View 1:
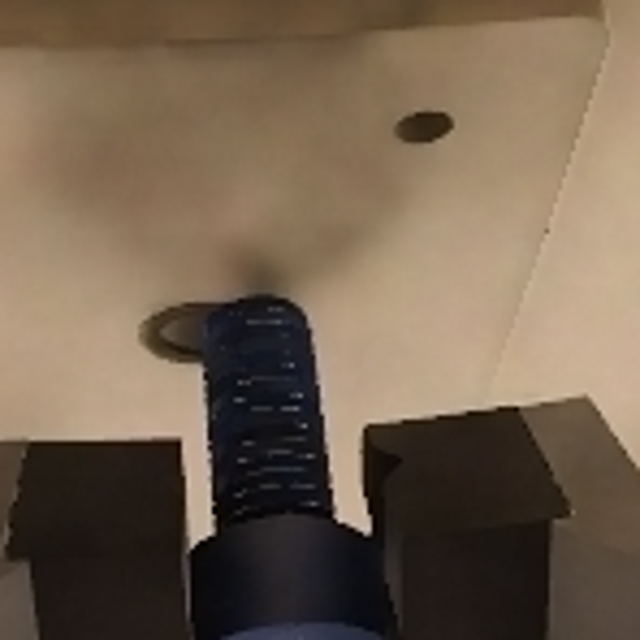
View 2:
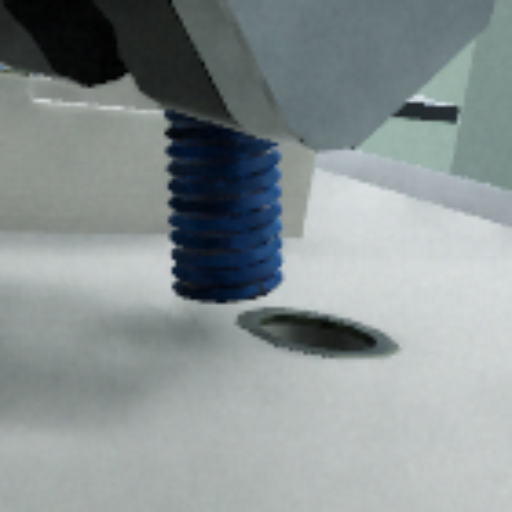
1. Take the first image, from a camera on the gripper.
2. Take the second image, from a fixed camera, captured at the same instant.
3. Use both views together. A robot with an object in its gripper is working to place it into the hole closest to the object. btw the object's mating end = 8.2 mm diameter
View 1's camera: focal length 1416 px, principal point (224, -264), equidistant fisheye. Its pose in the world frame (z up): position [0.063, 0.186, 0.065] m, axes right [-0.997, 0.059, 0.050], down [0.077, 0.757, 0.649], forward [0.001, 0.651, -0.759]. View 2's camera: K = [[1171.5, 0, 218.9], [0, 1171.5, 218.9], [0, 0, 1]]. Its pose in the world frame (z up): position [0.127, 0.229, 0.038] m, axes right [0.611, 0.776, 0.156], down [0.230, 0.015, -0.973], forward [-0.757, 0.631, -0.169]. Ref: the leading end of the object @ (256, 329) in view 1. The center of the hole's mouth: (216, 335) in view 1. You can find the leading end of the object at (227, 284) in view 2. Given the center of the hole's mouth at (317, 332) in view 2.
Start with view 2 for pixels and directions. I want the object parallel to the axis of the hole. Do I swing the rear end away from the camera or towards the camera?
away
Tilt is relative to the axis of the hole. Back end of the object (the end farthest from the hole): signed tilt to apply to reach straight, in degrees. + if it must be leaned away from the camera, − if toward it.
7.5°
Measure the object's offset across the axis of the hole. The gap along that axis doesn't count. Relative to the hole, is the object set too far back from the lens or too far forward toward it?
Too far forward toward the lens, 2 mm.
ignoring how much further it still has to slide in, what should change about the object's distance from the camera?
make it farther
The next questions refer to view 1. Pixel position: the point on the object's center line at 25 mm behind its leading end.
(287, 626)
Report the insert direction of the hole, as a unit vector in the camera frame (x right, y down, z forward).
[-0.05, -0.65, 0.76]
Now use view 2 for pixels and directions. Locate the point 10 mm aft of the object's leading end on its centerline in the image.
(223, 150)
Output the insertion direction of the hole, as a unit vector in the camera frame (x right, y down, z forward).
[-0.16, 0.97, 0.17]
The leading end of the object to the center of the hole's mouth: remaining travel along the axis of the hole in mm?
3 mm
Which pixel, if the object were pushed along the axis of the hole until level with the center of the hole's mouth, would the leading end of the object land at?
(221, 323)
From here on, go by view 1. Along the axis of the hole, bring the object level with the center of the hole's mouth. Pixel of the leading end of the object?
(253, 294)
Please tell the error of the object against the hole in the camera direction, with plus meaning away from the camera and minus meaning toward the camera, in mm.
-7 mm
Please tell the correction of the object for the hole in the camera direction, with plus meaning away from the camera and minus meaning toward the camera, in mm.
+7 mm
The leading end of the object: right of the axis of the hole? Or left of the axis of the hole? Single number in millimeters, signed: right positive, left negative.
+3
